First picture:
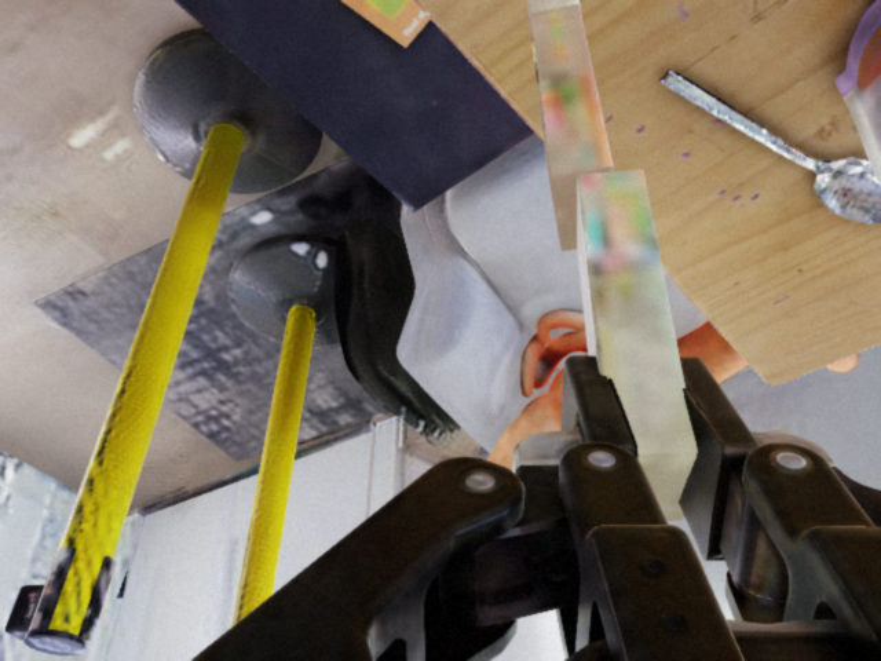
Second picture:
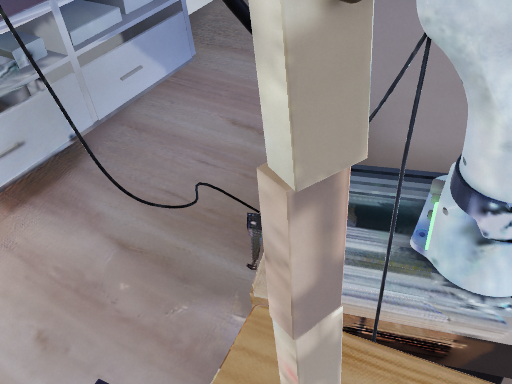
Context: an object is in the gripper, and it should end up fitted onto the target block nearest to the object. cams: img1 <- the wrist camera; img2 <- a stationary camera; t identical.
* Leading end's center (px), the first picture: (608, 211)
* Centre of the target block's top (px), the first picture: (586, 211)
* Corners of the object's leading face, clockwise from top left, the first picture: (576, 173), (643, 168), (637, 247), (577, 251)
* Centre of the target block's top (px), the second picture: (304, 161)
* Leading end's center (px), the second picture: (317, 162)
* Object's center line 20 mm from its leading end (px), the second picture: (315, 102)
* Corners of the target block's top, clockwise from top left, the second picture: (254, 167), (318, 133), (352, 154), (287, 192)
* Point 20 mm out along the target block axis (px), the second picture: (302, 102)
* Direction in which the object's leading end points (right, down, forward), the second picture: [0.10, 0.75, 0.65]
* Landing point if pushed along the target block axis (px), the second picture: (317, 168)
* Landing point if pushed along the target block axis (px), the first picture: (607, 206)
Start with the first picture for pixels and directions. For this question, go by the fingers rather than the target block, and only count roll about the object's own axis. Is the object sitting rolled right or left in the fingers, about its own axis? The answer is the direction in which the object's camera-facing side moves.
Left
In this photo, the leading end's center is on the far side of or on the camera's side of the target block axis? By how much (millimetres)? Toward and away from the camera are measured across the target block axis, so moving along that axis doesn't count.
0 mm
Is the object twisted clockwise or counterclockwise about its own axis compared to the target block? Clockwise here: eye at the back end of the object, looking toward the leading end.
Clockwise
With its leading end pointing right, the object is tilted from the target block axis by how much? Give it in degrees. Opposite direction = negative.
1
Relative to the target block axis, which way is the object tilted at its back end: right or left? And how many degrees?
1 degree left
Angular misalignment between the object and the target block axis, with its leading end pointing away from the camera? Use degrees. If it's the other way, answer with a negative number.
0
